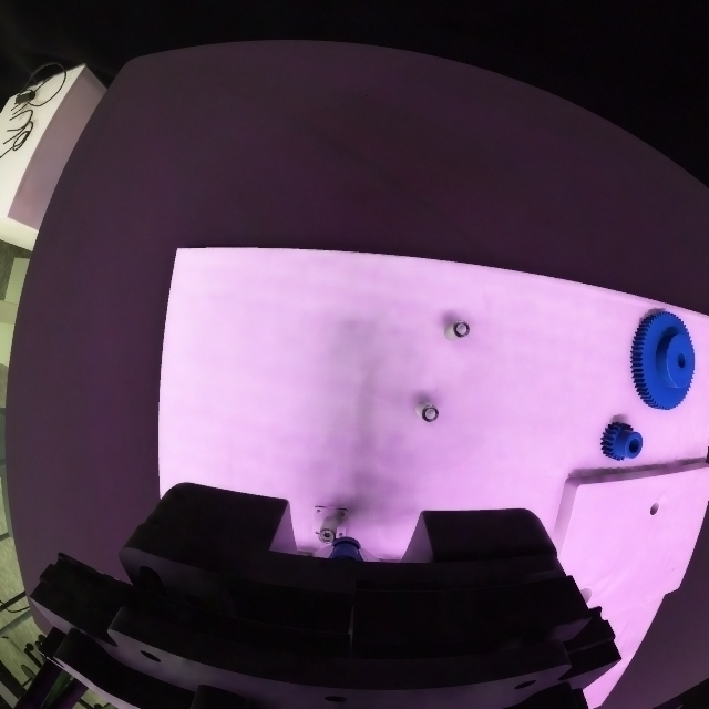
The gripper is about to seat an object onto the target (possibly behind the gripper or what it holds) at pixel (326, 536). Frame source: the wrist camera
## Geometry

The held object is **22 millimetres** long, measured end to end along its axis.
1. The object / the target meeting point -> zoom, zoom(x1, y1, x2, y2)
zoom(280, 480, 400, 600)
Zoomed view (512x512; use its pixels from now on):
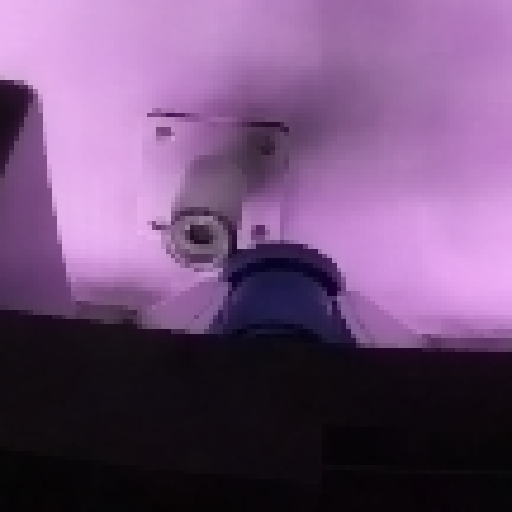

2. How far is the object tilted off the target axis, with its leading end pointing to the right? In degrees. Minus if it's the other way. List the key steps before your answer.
Leading end at [282, 288]
10 mm back along its center line: [278, 342]
If it were straight, that would be at [277, 332]
The difference has a component of 2.4 px to the right
At about 9.61 px/mm, that's 2.4 / 9.61 = 0.2 mm
Its tail end leans asin(0.2 / 10) = 1° that way, so its leading end points to the left
Answer: -1

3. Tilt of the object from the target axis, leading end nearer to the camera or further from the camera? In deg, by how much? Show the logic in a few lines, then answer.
Leading end at [282, 288]
10 mm back along its center line: [278, 342]
If it were straight, that would be at [277, 332]
The difference has a component of 10.1 px further from the camera
At about 7.64 px/mm, that's 10.1 / 7.64 = 1.3 mm
Its tail end leans asin(1.3 / 10) = 7° that way, so its leading end points nearer to the camera
Answer: nearer, 7 degrees

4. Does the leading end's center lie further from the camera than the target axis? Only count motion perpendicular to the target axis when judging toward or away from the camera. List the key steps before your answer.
Leading end at [282, 288], target at [199, 241]
Gap along the axis ≈ 3.0 mm
Pushed straight on, it lands at [283, 275]
Its miss has a component of 20.8 px further from the camera
Scale that way ≈ 7.4 px/mm
Offset = 20.8 / 7.4 = 2.8 mm
Answer: yes

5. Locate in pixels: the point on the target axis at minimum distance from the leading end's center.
[196, 253]

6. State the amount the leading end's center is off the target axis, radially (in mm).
10.3 mm
